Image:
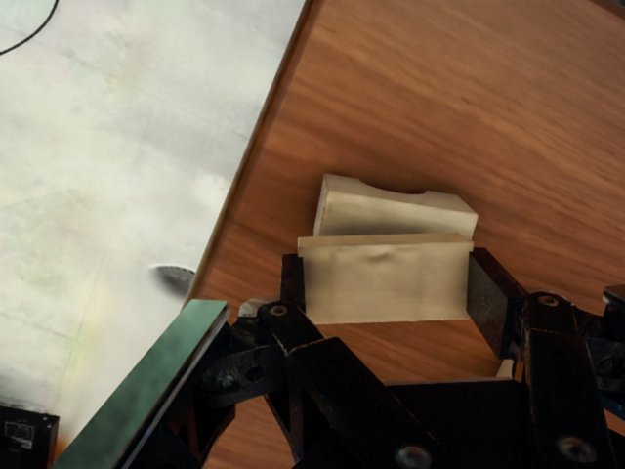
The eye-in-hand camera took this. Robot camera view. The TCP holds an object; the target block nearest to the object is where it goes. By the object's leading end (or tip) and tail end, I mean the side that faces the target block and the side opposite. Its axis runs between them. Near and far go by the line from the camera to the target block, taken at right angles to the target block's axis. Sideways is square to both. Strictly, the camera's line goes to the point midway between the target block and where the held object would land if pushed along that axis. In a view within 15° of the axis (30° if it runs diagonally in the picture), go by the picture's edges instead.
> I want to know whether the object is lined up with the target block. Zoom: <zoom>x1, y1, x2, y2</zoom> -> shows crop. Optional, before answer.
<zoom>150, 90, 500, 440</zoom>
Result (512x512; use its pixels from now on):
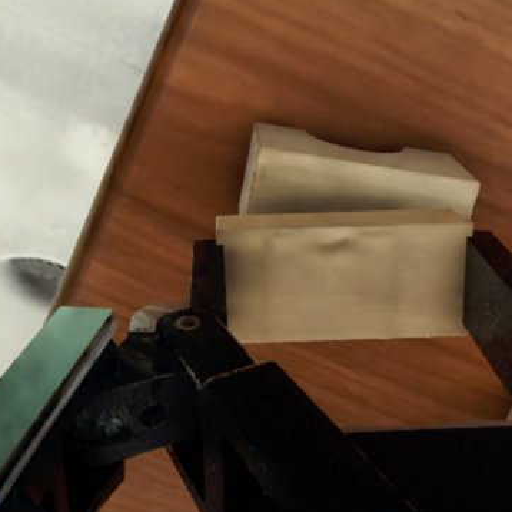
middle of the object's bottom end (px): [334, 265]
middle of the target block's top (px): [359, 213]
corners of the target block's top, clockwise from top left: [257, 145], [483, 181], [453, 276], [239, 244]
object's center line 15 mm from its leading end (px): [344, 283]
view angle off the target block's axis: 23.7°
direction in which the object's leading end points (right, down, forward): [-0.03, -0.21, 0.98]
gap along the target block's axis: 15 mm
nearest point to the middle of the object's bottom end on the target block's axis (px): [370, 234]
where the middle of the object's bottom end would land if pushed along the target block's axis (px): [326, 242]

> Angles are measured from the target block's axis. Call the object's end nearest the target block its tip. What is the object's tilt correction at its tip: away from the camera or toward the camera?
The tip needs 8.0° toward the camera.

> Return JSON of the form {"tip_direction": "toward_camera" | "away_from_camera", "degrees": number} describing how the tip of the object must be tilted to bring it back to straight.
{"tip_direction": "toward_camera", "degrees": 8.0}

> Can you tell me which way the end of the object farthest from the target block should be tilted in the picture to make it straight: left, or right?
Left

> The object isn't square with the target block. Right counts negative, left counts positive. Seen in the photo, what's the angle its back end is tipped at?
-4.0°

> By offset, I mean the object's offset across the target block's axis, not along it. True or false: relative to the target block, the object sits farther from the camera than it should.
True

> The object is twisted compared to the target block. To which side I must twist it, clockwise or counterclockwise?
Clockwise
